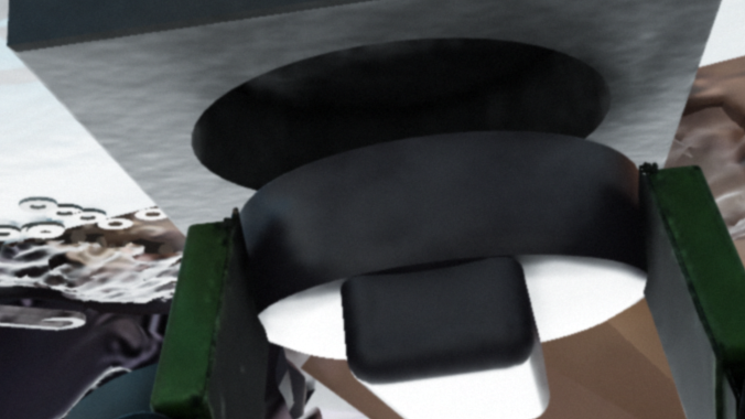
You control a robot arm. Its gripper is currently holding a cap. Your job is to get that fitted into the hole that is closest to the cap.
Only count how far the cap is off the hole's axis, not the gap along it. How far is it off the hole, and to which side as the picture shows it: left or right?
4.1 mm to the right
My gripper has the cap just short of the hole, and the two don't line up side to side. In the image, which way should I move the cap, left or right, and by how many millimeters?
Left, 4.1 mm
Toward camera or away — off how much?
10.5 mm away from the camera.
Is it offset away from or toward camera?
Away
